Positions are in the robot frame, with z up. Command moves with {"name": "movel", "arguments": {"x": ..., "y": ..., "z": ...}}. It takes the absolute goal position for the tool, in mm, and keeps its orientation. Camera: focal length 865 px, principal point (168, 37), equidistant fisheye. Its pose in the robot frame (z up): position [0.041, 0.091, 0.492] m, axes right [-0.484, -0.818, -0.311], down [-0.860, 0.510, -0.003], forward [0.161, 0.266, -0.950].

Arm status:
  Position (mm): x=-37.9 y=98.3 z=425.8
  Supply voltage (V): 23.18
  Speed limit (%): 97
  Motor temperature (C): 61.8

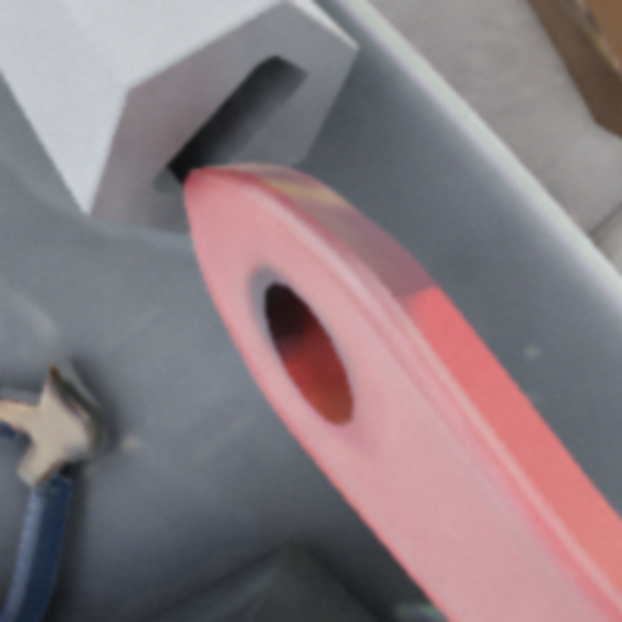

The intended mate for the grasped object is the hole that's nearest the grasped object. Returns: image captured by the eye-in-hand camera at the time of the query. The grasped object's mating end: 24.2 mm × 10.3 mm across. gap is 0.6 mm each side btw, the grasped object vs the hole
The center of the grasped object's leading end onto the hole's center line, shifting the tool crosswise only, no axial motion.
{"name": "movel", "arguments": {"x": -36.9, "y": 92.9, "z": 424.5}}
